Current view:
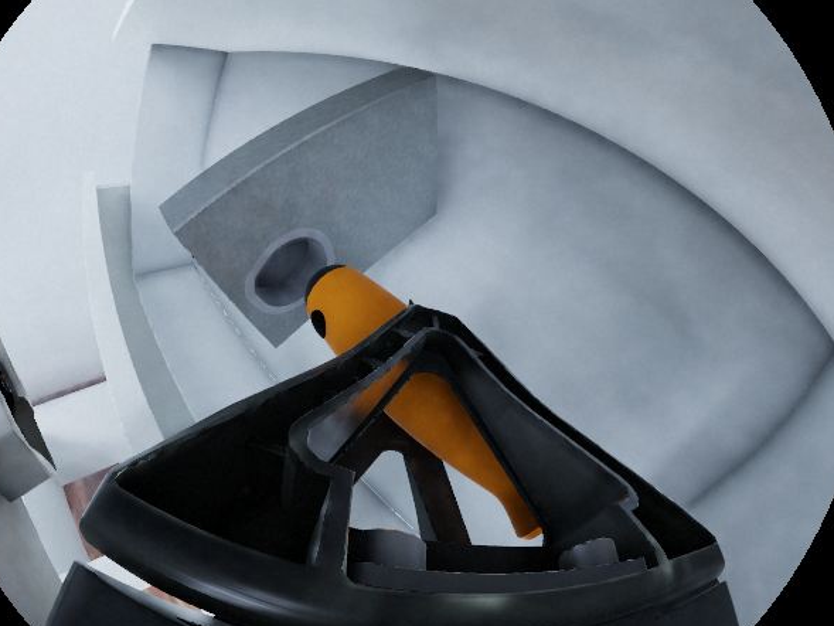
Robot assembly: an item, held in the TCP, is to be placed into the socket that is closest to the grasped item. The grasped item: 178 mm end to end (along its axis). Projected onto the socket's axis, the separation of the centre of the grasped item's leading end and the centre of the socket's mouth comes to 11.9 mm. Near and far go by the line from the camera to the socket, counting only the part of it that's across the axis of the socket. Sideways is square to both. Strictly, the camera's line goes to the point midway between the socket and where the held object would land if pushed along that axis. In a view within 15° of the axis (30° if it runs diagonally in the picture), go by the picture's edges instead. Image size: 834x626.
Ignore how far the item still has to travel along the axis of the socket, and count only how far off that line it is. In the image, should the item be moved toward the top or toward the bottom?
Bottom

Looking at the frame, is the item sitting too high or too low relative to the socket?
Too high

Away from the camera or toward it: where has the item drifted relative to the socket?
Away from it

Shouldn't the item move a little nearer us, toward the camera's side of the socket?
Yes

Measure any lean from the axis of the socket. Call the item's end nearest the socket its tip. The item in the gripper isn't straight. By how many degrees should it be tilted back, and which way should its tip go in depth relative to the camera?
7°, tip toward the camera

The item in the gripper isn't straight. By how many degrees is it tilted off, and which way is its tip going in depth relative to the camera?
7°, tip away from the camera
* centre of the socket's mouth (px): [293, 273]
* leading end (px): [326, 286]
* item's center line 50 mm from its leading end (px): [427, 387]
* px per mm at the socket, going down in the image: 2.8
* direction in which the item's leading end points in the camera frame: [-0.64, -0.57, 0.51]
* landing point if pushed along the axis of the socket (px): [306, 268]
